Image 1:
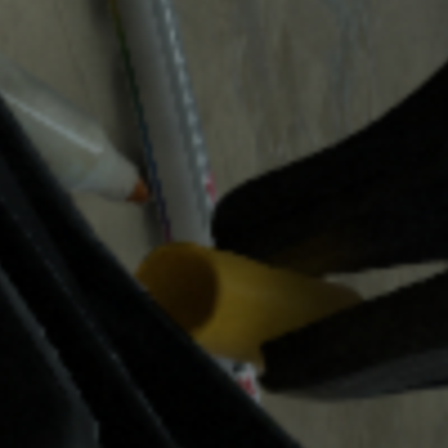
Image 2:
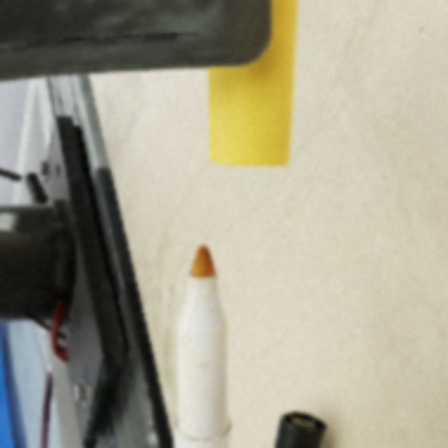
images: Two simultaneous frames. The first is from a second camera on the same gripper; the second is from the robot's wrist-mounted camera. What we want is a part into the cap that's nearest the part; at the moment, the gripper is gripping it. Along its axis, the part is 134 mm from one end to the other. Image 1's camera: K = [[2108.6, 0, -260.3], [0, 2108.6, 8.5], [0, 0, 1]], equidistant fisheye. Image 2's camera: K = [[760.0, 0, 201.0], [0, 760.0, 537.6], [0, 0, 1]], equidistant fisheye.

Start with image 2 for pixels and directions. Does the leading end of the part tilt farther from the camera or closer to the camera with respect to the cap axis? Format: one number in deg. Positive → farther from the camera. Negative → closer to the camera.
-12

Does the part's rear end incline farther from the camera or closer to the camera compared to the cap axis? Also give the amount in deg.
12 degrees farther

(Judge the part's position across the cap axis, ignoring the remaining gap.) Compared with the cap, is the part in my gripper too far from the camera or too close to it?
It's too far from the camera.

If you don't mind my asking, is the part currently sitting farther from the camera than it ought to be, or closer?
farther

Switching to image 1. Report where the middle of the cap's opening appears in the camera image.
(175, 292)

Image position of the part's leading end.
(144, 198)

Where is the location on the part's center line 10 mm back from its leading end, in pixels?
(88, 162)

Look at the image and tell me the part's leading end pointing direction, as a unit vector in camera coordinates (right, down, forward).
[0.67, 0.40, 0.62]

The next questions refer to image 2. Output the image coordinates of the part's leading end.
(203, 245)

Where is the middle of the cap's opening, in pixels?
(249, 161)

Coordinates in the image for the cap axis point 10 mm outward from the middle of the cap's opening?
(248, 232)

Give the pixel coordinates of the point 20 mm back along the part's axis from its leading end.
(203, 357)

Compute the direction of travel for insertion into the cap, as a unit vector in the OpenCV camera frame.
[0.00, -0.81, -0.58]

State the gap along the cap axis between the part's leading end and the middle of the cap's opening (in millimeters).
13.3

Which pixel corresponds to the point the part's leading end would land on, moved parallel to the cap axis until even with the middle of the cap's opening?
(203, 156)

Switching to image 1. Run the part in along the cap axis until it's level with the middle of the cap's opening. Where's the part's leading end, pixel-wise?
(205, 218)

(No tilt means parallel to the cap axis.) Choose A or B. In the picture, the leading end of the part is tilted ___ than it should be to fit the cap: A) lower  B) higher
A

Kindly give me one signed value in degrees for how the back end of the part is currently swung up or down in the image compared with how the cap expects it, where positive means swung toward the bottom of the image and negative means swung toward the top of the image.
-9°
